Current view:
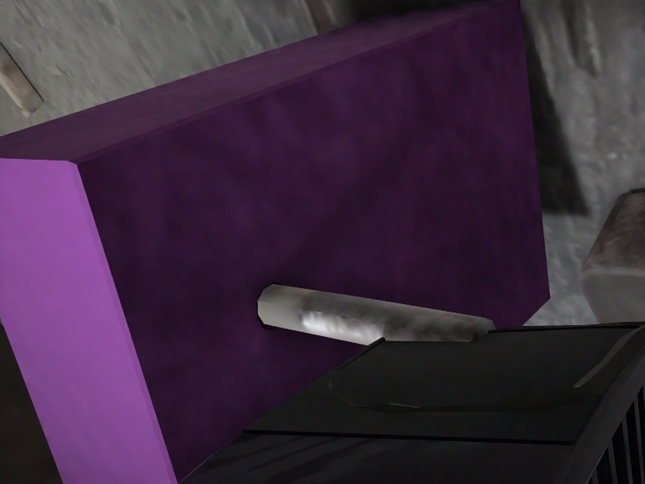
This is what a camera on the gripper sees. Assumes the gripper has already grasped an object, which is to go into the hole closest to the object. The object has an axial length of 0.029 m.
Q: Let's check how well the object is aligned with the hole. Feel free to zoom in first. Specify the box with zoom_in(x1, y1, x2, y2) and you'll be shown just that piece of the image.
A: zoom_in(190, 160, 480, 450)
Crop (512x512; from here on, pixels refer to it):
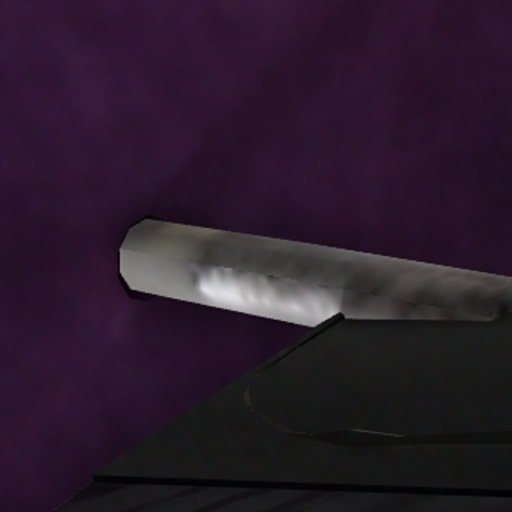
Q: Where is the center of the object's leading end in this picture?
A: (146, 255)
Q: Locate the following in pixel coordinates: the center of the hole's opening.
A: (148, 258)
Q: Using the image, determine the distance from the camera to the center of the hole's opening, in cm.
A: 9.2 cm
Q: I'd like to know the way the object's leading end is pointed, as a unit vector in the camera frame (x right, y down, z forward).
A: [-0.70, -0.07, 0.71]
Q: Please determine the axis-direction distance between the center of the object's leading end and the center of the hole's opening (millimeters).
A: 0.4
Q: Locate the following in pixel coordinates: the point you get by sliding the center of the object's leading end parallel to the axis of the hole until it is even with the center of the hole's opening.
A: (142, 254)
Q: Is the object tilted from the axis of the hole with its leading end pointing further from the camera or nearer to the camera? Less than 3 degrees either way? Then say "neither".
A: Further
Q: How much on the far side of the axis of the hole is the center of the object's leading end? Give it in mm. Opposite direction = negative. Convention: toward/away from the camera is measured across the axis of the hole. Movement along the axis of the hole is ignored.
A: -0.7
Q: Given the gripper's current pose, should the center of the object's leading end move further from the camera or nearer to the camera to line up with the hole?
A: Further
